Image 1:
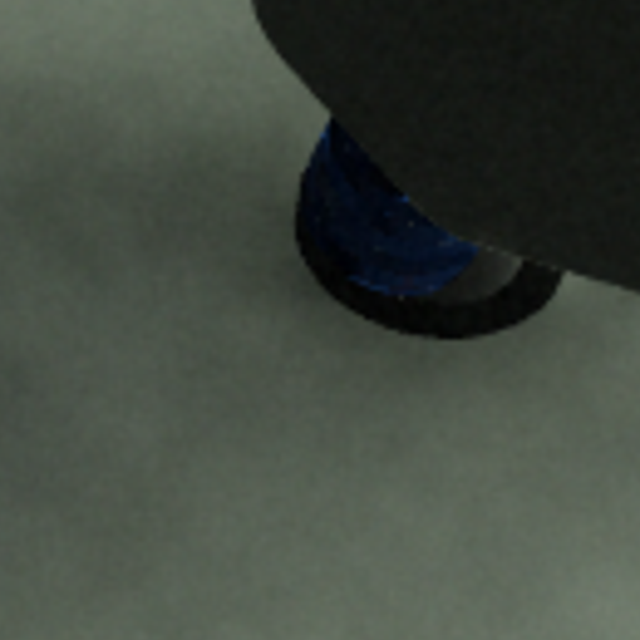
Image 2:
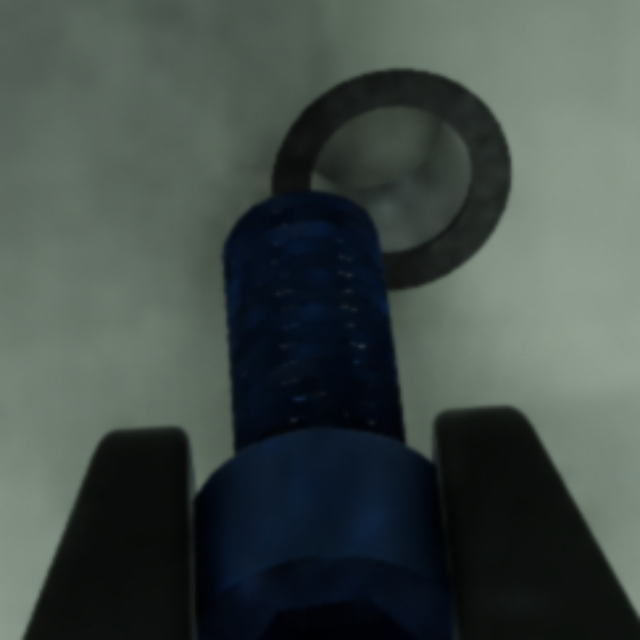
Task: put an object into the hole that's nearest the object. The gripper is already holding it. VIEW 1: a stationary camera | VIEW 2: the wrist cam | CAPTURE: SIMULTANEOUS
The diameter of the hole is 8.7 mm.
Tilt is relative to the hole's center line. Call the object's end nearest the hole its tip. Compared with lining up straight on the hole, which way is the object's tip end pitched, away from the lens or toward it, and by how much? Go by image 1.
Away from the lens, 10.7°

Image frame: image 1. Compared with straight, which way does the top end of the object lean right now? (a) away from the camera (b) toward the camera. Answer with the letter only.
b

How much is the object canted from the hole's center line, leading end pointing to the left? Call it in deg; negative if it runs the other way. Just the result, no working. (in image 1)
10.5

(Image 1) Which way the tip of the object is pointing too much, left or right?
It points too much to the left.

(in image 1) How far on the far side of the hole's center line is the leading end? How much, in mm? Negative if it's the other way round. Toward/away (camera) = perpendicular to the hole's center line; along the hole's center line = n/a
-5

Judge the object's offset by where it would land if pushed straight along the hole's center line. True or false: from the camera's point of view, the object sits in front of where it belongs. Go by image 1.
True
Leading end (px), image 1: [388, 217]
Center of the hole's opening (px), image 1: [434, 233]
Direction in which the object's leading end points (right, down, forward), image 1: [-0.45, 0.40, 0.80]
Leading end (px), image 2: [301, 247]
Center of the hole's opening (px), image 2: [391, 183]
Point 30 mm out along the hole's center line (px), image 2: [486, 443]
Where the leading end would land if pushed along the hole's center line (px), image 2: [289, 201]
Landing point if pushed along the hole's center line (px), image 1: [373, 305]
